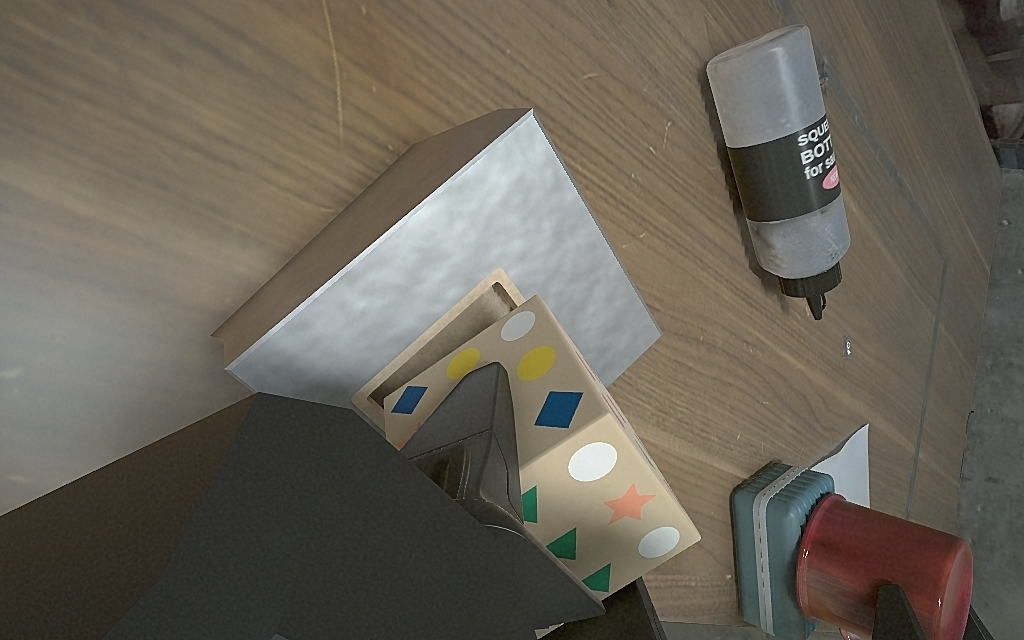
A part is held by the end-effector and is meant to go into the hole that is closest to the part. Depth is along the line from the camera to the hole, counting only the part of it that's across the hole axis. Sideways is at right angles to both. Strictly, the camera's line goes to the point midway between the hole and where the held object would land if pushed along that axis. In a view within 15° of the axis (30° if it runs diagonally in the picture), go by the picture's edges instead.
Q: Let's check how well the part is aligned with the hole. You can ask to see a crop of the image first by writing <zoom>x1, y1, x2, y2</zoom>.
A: <zoom>170, 100, 710, 640</zoom>
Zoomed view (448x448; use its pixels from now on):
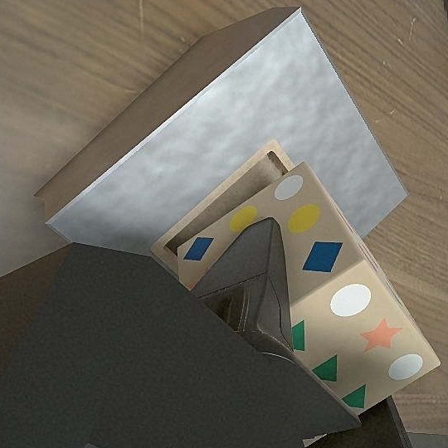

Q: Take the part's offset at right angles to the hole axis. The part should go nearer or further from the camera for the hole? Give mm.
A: Further, 4.3 mm.

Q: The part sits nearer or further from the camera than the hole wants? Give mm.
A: Nearer, 4.3 mm.

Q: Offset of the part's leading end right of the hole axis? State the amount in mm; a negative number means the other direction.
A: 4.1

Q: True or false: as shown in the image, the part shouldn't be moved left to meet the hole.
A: False

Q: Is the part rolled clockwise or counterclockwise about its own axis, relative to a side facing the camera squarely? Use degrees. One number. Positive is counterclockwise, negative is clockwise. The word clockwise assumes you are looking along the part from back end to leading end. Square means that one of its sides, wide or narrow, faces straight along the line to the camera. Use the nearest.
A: 16

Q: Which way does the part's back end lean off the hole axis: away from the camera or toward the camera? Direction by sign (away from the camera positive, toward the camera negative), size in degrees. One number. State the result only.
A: 0

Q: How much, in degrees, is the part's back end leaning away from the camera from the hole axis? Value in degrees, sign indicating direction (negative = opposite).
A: 0
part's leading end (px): (280, 250)
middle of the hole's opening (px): (258, 242)
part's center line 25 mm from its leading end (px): (296, 295)
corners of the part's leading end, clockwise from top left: (175, 247), (304, 158), (372, 254), (260, 326)
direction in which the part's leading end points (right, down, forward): [-0.23, -0.48, 0.84]
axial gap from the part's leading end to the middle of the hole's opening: 20.9 mm
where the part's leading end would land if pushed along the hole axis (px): (259, 229)
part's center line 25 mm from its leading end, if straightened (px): (311, 282)
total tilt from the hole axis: 15 deg
